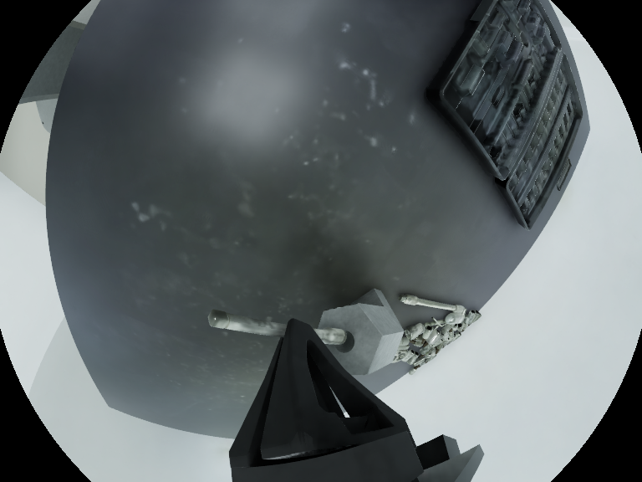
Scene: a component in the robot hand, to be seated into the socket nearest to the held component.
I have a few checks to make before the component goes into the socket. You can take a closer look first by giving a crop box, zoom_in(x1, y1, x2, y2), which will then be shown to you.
zoom_in(270, 290, 370, 390)
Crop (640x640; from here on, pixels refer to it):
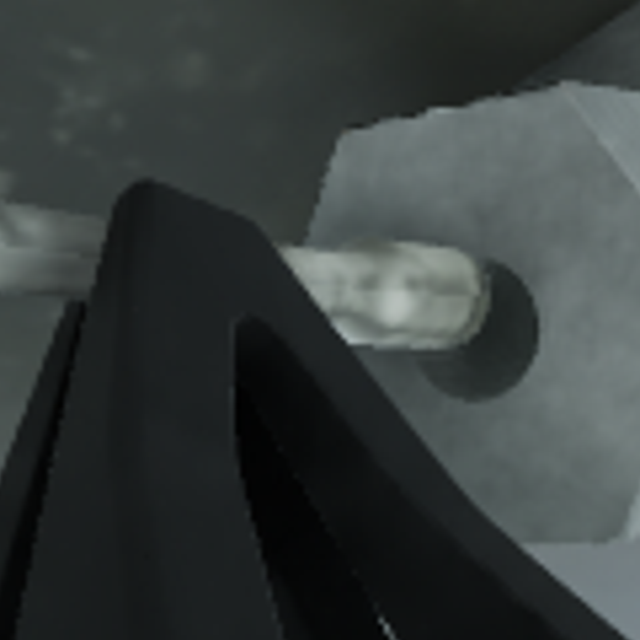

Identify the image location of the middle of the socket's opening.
[472, 328]

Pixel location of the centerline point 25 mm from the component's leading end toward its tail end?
[310, 285]

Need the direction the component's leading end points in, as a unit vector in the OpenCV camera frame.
[0.63, 0.37, 0.69]

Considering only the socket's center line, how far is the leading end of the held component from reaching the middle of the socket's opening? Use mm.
5.0 mm

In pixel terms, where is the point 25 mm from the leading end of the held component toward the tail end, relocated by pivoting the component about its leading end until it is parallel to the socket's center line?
[322, 309]

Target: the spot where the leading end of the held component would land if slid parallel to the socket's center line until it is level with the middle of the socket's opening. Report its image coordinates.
[475, 295]

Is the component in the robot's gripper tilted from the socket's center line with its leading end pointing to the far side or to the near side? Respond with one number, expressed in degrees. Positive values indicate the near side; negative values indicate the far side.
2.9

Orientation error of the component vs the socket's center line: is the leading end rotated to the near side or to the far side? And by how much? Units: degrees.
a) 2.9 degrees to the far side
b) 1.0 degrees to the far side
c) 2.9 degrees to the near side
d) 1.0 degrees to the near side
c

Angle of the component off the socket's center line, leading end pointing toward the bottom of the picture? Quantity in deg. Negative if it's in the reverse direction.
5.6

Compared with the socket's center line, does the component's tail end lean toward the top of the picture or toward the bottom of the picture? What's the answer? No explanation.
Up
